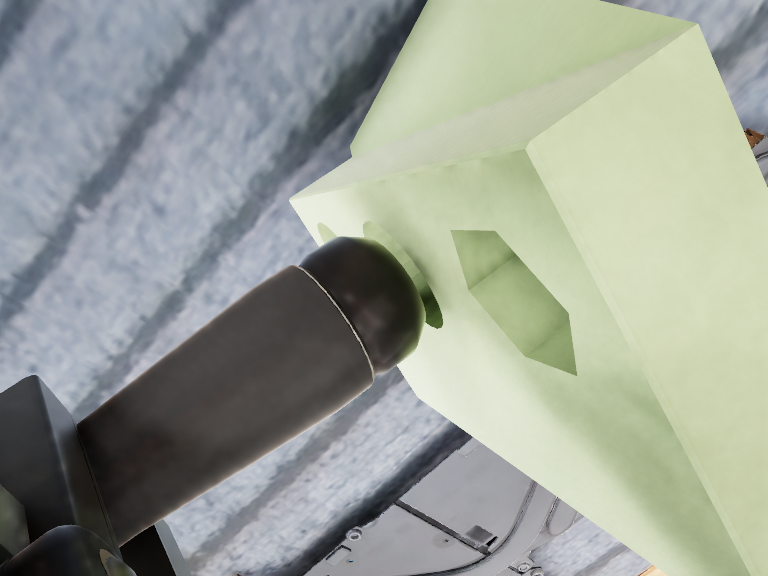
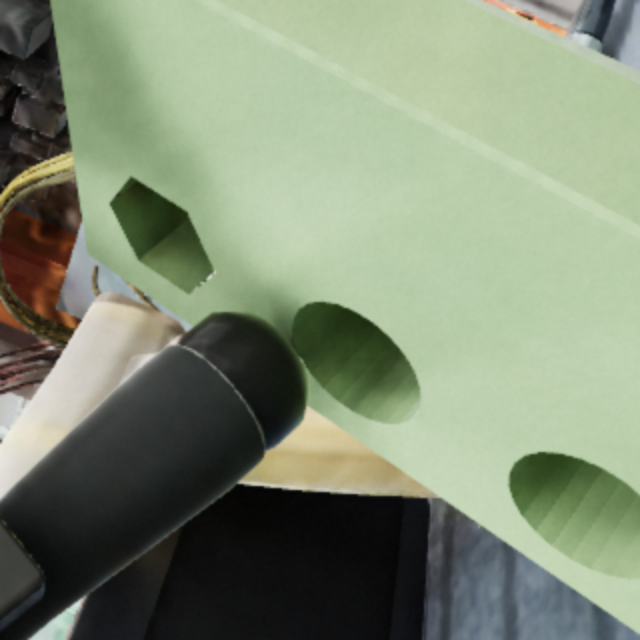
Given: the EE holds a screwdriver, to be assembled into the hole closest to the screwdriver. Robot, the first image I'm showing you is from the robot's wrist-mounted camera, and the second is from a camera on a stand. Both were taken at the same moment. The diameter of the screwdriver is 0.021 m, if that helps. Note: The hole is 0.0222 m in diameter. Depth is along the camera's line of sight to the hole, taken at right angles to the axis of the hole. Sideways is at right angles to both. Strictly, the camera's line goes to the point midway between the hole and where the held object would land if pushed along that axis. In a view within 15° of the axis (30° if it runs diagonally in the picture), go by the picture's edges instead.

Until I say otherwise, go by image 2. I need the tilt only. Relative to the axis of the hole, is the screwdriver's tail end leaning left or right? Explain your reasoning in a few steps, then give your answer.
Leading end at (277, 350)
30 mm back along its center line: (122, 480)
If it were straight, that would be at (138, 490)
The difference has a component of 18.9 px left
At about 7.48 px/mm, that's 18.9 / 7.48 = 2.5 mm
Its tail end leans asin(2.5 / 30) = 5° that way, so its leading end points right
Final answer: left
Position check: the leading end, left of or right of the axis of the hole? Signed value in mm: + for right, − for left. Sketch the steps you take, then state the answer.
Leading end at (277, 350), hole at (354, 364)
Gap along the axis ≈ 3.3 mm
Pushed straight in, it lands at (291, 336)
Its miss has a component of 64.9 px left
Scale that way ≈ 6.87 px/mm
Offset = 64.9 / 6.87 = 9.4 mm
Final answer: -9.4
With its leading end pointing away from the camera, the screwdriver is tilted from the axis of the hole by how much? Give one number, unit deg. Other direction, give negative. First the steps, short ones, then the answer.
Leading end at (277, 350)
30 mm back along its center line: (122, 480)
If it were straight, that would be at (138, 490)
The difference has a component of 5.5 px away from the camera
At about 2.35 px/mm, that's 5.5 / 2.35 = 2.3 mm
Its tail end leans asin(2.3 / 30) = 4° that way, so its leading end points towards the camera
Final answer: -4
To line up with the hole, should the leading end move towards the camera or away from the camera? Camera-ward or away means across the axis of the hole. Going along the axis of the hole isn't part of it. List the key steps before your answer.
Image 2: leading end at (277, 350), hole at (354, 364)
Image 1: leading end at (399, 277), hole at (401, 275)
Let g be the gap along the axis, d the offset away from image 2's camera, and s the offset to the right in image 2
s ≈ -9.4 mm
In image 2 it looks 6.1 mm out along the axis: 0.85 g + 0.53 d + 0.02 s = 6.1
In image 1 it looks 0.0 mm across the axis (down is positive): -0.82 d - 0.57 s = 0.0
Solving: g = 3.3 mm, d = 6.5 mm
Final answer: towards
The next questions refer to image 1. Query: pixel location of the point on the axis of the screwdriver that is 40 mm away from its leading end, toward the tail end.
(164, 439)
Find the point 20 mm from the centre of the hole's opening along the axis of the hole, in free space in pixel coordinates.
(305, 344)
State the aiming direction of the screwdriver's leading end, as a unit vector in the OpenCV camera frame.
[0.78, -0.54, 0.32]
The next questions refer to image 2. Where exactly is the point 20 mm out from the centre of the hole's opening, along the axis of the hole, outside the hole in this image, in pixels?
(267, 458)
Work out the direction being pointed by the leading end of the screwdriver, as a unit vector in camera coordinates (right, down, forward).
[0.71, -0.58, 0.41]
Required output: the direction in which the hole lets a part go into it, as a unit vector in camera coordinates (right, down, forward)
[0.62, -0.61, 0.48]
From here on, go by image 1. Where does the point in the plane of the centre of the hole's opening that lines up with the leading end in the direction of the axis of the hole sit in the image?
(416, 265)
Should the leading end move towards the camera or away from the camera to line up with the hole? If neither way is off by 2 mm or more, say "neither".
away
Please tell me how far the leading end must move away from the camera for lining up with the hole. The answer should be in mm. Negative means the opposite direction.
11.5
